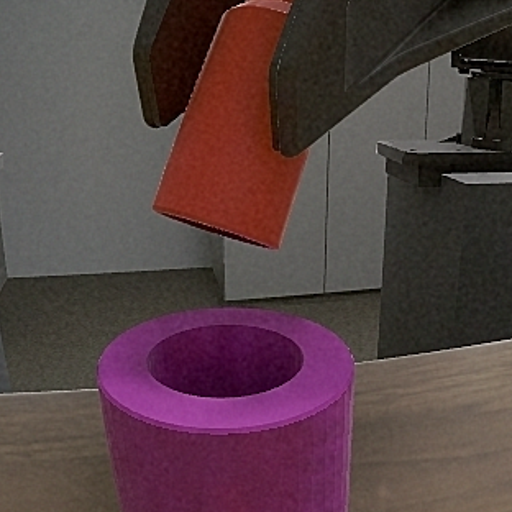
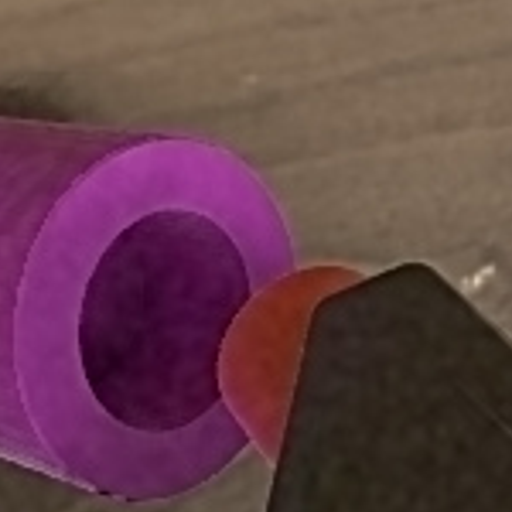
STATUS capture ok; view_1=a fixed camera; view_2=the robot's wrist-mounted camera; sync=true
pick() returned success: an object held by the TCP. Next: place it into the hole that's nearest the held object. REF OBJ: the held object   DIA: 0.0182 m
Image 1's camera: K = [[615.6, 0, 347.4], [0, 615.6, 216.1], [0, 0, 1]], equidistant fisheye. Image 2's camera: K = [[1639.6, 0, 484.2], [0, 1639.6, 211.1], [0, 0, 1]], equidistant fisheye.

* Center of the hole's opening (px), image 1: [224, 357]
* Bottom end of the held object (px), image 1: [214, 231]
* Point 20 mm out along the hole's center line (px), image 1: [220, 223]
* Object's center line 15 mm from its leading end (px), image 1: [249, 126]
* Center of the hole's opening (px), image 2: [168, 321]
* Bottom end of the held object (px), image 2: [305, 349]
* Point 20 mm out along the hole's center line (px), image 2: [307, 352]
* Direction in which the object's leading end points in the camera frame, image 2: [-0.49, -0.44, 0.75]
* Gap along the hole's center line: 19.0 mm
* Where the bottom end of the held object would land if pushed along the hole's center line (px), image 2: [174, 319]
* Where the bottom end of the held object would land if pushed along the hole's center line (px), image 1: [219, 357]

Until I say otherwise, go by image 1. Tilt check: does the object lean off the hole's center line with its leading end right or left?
Left

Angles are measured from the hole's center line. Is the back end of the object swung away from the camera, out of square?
Yes
